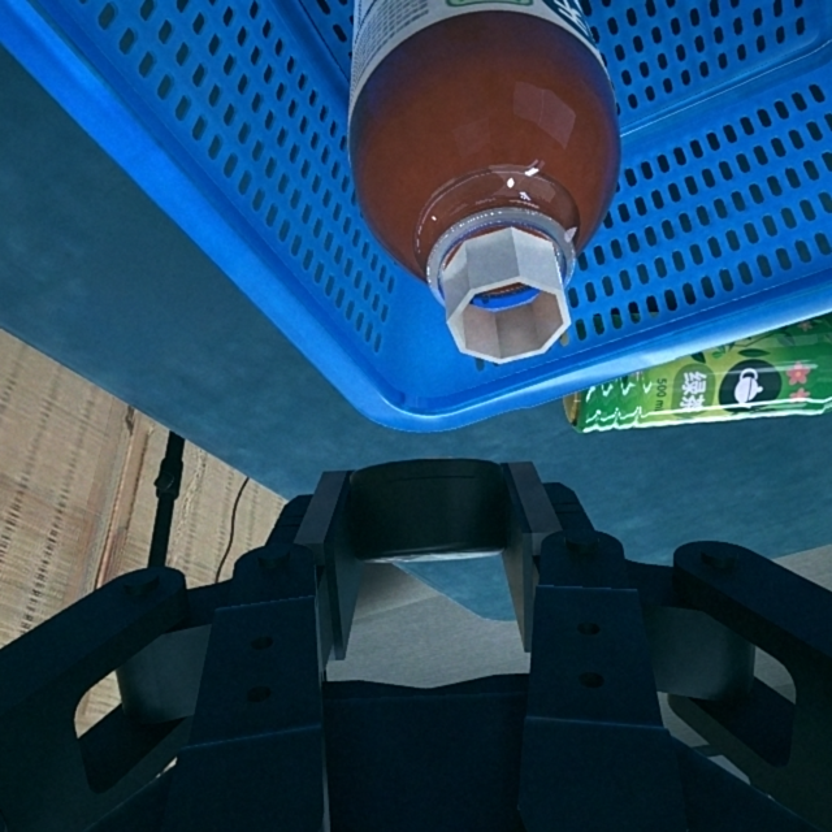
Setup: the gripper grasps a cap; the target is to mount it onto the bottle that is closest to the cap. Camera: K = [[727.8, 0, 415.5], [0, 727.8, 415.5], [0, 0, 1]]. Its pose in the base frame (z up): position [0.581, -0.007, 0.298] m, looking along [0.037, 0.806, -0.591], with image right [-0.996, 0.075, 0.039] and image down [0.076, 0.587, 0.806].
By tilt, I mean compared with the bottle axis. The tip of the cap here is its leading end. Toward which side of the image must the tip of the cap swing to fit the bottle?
Left
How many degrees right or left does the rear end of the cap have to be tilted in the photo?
1.6° right.
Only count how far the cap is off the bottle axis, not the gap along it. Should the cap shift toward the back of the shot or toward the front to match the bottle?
Toward the front
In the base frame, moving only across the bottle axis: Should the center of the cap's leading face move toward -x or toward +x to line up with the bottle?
-x
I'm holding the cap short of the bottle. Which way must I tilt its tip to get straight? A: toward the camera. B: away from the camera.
B
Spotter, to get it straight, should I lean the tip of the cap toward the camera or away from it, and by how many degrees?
Away from the camera, 22.3°
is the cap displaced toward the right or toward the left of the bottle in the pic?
toward the left
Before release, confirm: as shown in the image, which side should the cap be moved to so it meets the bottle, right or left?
Right
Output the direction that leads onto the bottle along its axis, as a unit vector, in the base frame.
[0.00, 0.00, -1.00]
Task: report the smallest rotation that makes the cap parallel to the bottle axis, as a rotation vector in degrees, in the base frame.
[22, -1, 0]
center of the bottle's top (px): (509, 323)
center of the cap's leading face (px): (426, 471)
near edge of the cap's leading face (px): (418, 458)
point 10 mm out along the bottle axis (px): (515, 361)
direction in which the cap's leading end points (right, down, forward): [-0.05, -0.97, 0.24]
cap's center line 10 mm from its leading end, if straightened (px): (428, 515)
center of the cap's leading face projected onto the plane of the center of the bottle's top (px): (421, 379)
